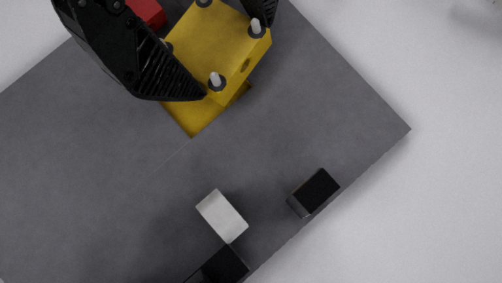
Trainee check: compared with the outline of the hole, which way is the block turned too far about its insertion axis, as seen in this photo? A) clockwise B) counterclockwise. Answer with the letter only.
B
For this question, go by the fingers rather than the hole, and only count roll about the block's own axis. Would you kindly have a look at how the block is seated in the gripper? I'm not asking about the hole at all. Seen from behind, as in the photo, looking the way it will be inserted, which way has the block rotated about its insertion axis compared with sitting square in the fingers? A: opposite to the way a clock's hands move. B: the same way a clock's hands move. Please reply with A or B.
A
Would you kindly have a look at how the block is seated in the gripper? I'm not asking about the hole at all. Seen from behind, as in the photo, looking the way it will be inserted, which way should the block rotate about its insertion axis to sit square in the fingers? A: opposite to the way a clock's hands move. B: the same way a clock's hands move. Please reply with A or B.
B
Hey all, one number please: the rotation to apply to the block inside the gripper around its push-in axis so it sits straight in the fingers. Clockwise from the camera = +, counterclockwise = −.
6.9°
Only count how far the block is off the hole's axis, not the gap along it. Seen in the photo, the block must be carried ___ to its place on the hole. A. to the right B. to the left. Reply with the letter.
B
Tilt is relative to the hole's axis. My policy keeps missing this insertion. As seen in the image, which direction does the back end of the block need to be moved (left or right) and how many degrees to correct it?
Right, 4.3 degrees
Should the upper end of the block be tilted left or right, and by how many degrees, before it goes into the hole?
Right, 4.3 degrees
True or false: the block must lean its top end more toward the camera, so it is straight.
True
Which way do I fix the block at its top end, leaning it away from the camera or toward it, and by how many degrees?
Toward the camera, 8.4°
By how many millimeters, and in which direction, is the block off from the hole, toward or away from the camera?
10 mm away from the camera
